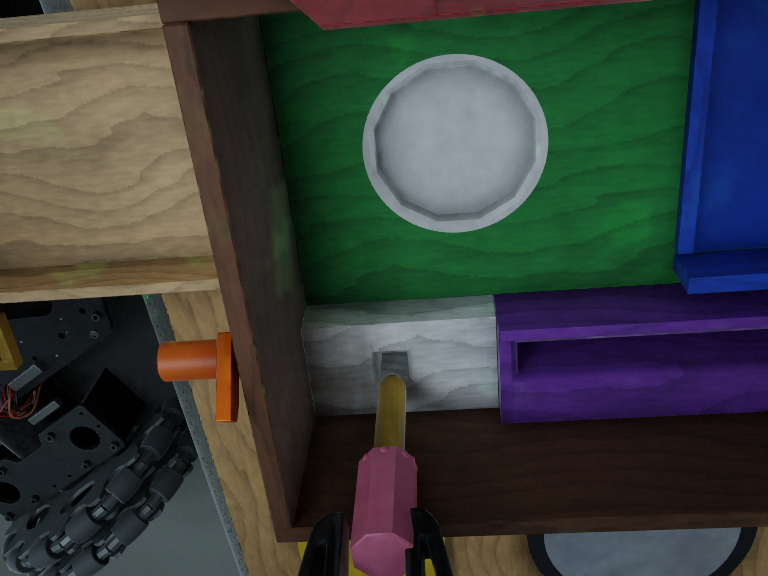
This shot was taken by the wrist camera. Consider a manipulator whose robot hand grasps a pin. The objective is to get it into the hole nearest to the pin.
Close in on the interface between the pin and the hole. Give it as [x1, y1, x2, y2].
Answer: [290, 310, 460, 480]
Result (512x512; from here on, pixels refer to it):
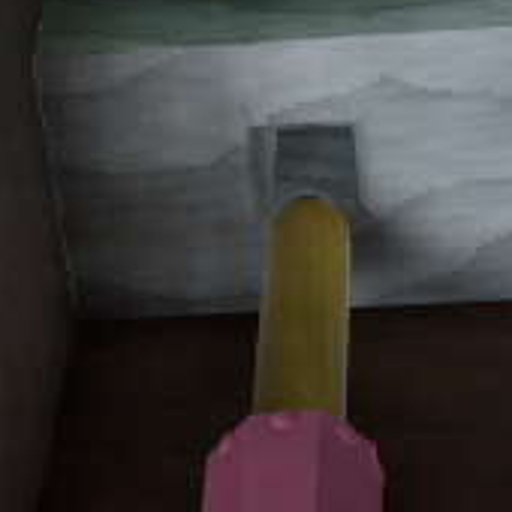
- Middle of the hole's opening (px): [310, 174]
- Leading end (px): [310, 210]
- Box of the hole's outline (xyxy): [251, 126, 368, 221]
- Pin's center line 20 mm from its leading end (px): [300, 381]
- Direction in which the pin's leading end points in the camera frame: [0.04, -0.49, 0.87]
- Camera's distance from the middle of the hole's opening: 18.2 cm
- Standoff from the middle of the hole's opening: 1.5 mm
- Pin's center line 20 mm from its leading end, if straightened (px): [298, 379]
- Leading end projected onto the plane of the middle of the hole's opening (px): [310, 199]
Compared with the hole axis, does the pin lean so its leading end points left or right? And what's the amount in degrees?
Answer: 0°
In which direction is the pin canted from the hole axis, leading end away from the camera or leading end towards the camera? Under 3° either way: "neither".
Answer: neither
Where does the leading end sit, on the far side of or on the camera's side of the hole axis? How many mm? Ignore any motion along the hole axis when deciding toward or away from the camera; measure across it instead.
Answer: 2.3 mm to the far side
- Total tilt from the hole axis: 1°
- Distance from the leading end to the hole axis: 2.3 mm
